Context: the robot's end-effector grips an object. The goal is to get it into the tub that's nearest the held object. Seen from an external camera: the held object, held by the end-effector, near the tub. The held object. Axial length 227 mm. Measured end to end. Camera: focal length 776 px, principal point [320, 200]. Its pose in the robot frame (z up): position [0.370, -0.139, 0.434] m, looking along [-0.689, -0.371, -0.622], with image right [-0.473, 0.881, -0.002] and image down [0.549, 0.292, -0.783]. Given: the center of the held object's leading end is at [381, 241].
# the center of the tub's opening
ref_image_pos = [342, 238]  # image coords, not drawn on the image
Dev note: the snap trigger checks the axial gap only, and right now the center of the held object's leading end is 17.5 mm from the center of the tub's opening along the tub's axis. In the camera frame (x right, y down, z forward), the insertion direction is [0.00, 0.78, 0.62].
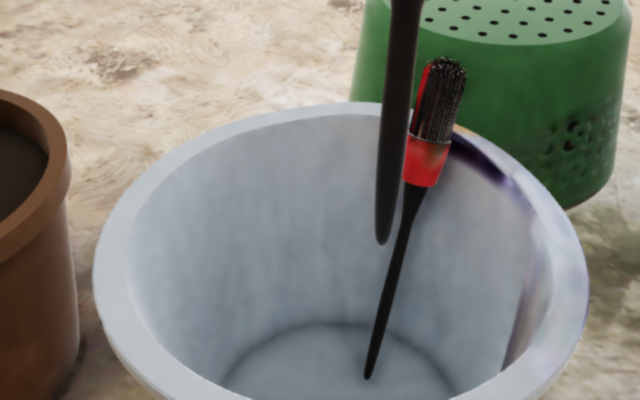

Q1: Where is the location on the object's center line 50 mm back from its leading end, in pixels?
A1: [391, 155]

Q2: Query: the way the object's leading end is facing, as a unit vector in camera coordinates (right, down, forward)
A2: [-0.02, 0.72, 0.70]

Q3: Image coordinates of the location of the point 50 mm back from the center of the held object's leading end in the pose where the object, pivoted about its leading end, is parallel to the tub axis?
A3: [387, 147]

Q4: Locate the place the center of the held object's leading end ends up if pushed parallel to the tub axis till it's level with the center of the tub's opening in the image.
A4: [379, 271]

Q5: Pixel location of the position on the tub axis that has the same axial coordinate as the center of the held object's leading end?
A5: [343, 209]

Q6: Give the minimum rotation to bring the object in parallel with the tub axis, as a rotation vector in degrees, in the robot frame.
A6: [4, -5, 0]

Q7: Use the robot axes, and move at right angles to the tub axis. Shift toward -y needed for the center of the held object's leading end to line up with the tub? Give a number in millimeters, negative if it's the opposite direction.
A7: 24.8

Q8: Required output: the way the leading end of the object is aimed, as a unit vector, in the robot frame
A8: [-0.08, -0.07, -0.99]

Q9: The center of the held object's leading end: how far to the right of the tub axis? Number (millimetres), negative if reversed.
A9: 17.7

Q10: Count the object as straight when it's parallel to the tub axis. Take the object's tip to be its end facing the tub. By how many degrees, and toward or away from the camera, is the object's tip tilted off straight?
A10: 6 degrees, away from the camera.

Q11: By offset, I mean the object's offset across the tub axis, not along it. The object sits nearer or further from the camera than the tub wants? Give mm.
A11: Nearer, 21.0 mm.

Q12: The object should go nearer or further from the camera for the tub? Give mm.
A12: Further, 21.0 mm.

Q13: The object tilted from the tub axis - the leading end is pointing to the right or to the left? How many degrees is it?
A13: Left, 2°

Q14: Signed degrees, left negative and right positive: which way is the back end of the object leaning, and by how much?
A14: +2°

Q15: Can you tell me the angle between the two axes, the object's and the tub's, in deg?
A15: 6°
